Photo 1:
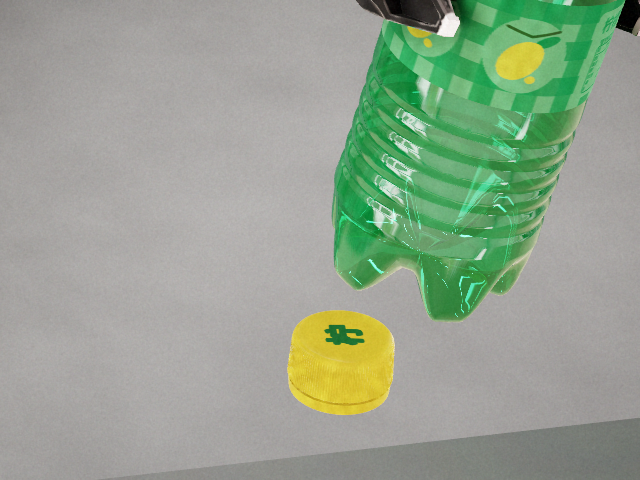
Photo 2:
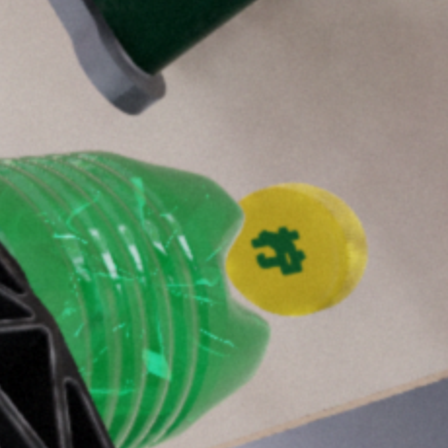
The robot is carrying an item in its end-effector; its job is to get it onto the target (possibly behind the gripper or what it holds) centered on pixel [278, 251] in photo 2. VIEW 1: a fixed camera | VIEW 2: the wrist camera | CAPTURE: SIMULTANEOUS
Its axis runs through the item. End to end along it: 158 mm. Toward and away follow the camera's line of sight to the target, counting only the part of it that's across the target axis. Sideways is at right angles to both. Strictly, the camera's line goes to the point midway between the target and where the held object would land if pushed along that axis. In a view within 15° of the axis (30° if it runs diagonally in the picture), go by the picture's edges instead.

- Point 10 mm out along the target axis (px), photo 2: x=263, y=256
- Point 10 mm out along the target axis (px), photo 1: x=347, y=305
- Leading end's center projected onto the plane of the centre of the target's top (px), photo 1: x=407, y=335
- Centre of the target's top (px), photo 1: x=344, y=334
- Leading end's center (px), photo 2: x=165, y=279

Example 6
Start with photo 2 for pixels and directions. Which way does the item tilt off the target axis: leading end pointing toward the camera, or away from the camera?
Toward

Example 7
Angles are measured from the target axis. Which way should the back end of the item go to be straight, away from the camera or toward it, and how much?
Toward the camera, 10 degrees.

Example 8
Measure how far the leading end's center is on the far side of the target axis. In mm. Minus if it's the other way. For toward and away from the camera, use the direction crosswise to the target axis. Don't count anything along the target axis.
18

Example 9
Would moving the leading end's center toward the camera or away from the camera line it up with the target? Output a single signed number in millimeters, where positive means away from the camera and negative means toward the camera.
-18
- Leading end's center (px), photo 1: x=414, y=270
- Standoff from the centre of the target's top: 22 mm
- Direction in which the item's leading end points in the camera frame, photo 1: [-0.26, 0.83, 0.50]
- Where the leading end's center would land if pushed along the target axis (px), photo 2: x=206, y=267
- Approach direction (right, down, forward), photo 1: [-0.08, 0.86, 0.51]
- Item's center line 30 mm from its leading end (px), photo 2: x=74, y=300
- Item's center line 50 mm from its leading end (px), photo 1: x=465, y=117
